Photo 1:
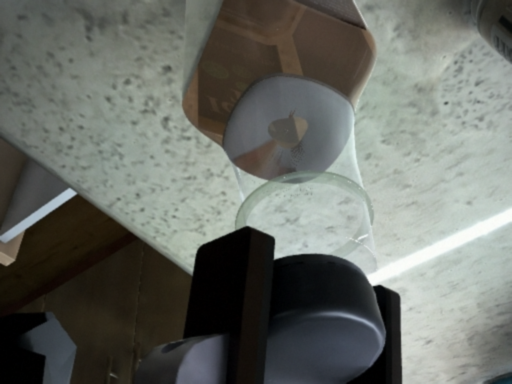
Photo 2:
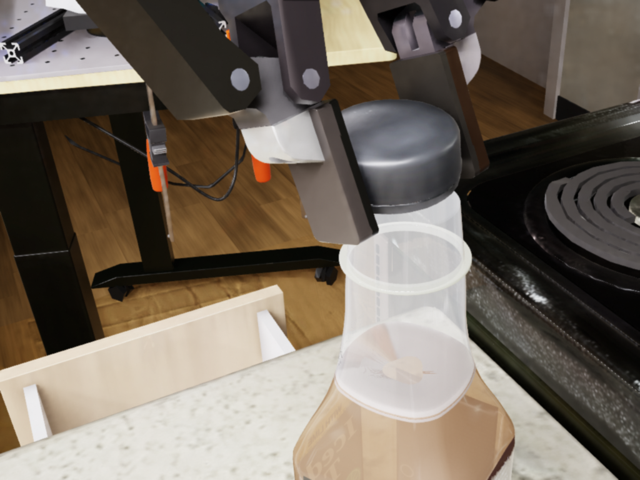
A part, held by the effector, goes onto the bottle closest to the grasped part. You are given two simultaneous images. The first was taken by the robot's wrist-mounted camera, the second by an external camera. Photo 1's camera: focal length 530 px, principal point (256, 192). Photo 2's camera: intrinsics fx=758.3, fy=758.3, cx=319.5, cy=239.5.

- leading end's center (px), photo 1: (293, 303)
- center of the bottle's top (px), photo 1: (318, 277)
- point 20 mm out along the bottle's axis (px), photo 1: (332, 347)
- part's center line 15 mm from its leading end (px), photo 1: (307, 356)
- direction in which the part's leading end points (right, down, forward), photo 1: [-0.16, -0.67, 0.72]
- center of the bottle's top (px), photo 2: (405, 200)
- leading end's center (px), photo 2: (390, 176)
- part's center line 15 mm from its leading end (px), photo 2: (389, 130)
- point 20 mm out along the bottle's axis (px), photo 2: (405, 134)
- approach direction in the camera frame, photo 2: [0.06, 0.85, 0.52]
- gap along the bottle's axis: 3.9 mm
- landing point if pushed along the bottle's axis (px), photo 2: (390, 188)
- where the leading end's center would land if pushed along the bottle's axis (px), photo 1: (291, 291)
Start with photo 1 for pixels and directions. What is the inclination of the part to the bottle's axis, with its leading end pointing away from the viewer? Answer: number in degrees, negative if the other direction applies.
-0.9
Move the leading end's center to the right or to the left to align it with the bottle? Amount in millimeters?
right, 7.3 mm
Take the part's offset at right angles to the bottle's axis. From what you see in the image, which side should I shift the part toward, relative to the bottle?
The right
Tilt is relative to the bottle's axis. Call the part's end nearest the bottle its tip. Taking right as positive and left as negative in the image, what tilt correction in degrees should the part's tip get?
4.3°
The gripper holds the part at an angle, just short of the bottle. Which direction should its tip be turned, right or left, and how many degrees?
Right, 4.3 degrees
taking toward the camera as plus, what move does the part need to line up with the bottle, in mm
+3.7 mm
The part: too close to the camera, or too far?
Too far
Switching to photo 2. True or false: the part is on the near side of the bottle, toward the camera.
False
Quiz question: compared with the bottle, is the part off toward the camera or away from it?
Away from it
